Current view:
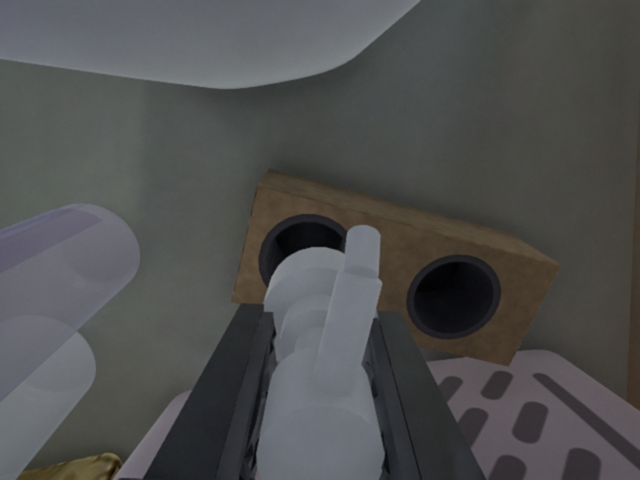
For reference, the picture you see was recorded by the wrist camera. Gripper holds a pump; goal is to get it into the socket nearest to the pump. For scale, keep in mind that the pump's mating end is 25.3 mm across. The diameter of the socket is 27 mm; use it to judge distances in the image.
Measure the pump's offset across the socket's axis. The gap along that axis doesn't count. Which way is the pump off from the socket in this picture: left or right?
right

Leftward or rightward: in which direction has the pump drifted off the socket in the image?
Rightward

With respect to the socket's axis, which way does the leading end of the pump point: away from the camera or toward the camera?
away

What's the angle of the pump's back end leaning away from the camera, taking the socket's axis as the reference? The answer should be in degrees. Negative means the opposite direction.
-6

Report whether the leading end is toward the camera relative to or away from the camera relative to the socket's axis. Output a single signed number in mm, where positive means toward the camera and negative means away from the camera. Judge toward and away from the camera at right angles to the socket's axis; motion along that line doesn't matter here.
2
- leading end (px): (318,294)
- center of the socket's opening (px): (308,262)
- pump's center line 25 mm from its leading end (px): (320,343)
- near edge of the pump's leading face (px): (318,245)
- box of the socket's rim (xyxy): [266, 221, 350, 300]
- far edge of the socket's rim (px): (308,301)
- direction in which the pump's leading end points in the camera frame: [-0.02, -0.23, 0.97]
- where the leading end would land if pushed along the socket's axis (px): (317,256)
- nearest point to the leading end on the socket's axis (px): (307,301)
